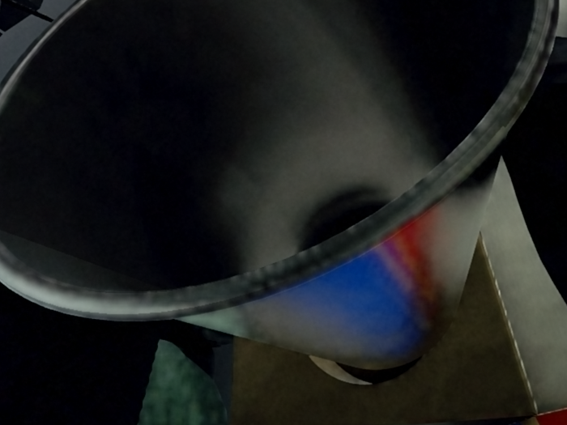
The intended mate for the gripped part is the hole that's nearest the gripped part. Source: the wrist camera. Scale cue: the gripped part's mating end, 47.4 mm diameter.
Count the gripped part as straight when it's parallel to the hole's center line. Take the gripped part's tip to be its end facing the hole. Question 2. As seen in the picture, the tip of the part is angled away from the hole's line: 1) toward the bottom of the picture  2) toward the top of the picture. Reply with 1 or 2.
1
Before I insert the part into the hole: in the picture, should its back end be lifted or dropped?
Dropped
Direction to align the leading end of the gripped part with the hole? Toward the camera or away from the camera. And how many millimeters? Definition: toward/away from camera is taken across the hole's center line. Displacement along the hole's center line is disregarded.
9.7 mm away
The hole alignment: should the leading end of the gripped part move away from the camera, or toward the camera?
away
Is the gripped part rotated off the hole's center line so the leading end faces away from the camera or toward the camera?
away
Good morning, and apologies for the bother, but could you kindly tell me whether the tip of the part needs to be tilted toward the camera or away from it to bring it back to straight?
Toward
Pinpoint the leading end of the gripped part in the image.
(372, 273)
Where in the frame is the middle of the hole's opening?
(360, 289)
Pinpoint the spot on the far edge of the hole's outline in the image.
(302, 253)
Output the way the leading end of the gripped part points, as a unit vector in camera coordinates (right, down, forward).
[0.28, 0.60, 0.75]
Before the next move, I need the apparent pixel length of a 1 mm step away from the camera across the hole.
3.0
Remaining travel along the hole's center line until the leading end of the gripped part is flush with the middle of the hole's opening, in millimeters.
20.8 mm
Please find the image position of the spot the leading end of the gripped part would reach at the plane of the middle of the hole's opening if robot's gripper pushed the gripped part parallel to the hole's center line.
(395, 289)
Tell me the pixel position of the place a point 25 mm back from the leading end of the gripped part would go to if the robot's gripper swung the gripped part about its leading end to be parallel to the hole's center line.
(334, 248)
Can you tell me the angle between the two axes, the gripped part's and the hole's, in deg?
11
